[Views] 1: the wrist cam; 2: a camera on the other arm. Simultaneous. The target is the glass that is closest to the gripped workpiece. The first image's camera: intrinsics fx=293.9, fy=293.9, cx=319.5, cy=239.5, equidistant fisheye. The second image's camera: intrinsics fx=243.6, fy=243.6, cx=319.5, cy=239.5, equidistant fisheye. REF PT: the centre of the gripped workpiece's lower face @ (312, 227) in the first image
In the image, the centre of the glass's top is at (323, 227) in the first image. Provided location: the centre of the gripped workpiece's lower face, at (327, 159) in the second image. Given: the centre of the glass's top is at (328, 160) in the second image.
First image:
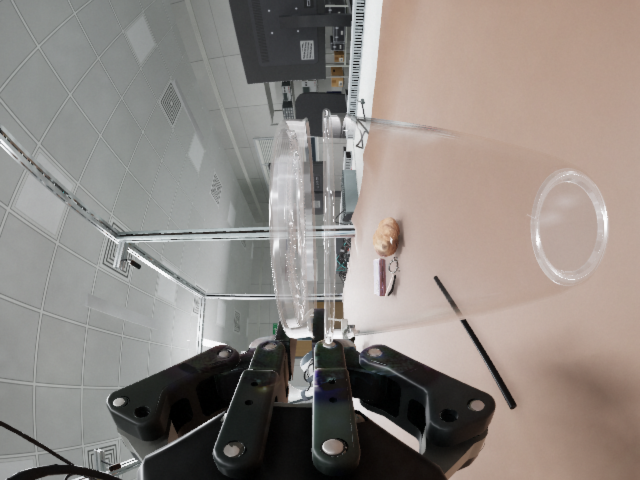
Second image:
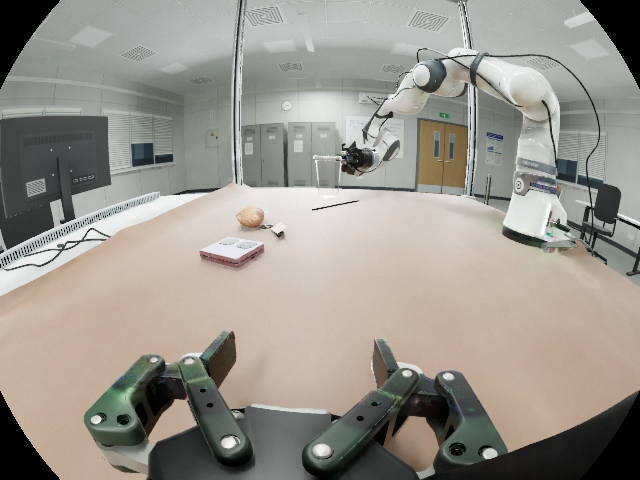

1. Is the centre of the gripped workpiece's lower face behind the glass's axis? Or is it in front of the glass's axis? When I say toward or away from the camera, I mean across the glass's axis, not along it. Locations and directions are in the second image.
In front
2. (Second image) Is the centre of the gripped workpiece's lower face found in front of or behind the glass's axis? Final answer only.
In front
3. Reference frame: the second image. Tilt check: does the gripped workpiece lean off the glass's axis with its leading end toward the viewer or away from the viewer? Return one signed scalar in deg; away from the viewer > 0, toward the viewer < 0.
1
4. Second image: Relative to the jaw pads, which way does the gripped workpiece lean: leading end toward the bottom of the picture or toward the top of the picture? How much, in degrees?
Can't tell exactly from this view: probably between 68 degrees down and 141 degrees down. A closer look or another angle would help.
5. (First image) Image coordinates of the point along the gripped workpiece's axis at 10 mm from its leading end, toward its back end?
(291, 228)
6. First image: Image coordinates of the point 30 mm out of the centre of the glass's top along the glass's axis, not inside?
(254, 228)
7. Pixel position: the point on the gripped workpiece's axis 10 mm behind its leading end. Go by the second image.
(327, 156)
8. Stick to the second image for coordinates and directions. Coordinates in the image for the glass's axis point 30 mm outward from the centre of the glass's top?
(328, 152)
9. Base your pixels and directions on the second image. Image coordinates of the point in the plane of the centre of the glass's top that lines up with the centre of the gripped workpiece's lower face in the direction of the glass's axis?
(327, 160)
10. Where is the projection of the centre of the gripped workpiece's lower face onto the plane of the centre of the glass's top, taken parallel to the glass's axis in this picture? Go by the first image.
(323, 227)
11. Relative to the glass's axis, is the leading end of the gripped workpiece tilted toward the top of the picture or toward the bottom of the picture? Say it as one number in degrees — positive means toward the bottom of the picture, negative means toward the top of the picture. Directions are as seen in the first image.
-1
